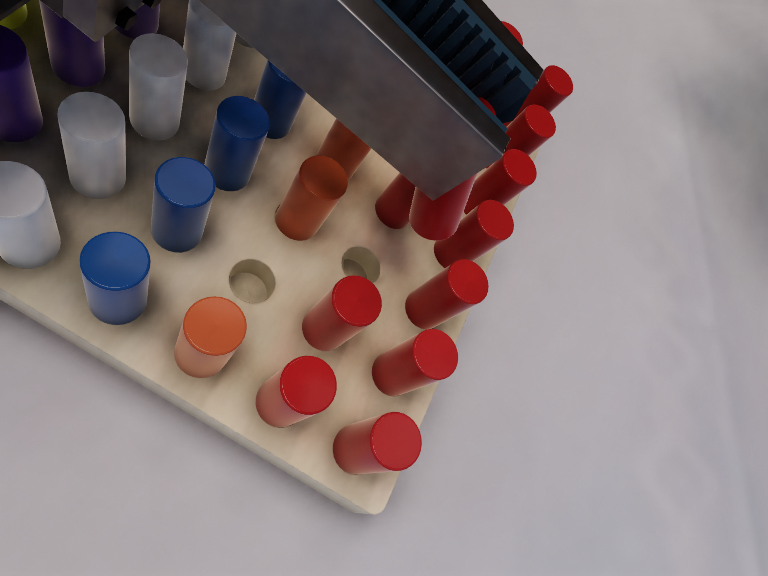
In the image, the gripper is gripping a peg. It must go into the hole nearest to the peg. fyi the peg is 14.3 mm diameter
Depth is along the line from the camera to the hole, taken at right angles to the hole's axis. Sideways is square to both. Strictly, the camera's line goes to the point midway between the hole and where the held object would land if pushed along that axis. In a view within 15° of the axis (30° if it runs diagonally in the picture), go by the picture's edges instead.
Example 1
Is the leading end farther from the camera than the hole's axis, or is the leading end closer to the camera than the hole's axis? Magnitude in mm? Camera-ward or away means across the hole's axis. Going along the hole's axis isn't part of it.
Farther, 7 mm

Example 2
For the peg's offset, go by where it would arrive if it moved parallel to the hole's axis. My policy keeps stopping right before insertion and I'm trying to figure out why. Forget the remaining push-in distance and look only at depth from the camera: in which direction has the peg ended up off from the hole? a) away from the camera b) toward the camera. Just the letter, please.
a

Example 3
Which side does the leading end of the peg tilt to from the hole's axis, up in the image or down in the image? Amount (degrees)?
Down, 20 deg
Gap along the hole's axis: 34 mm
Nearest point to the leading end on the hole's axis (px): [407, 221]

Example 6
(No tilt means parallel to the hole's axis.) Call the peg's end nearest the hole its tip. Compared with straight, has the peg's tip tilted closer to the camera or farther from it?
Farther from the camera.

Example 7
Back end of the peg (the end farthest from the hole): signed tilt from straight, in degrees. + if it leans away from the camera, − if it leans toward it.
-6°
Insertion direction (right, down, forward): [-0.41, 0.33, 0.85]
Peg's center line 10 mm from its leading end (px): [439, 198]
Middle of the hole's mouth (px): [361, 265]
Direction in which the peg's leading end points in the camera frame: [-0.10, 0.50, 0.86]
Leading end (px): [433, 221]
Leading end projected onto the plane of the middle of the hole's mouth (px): [384, 264]
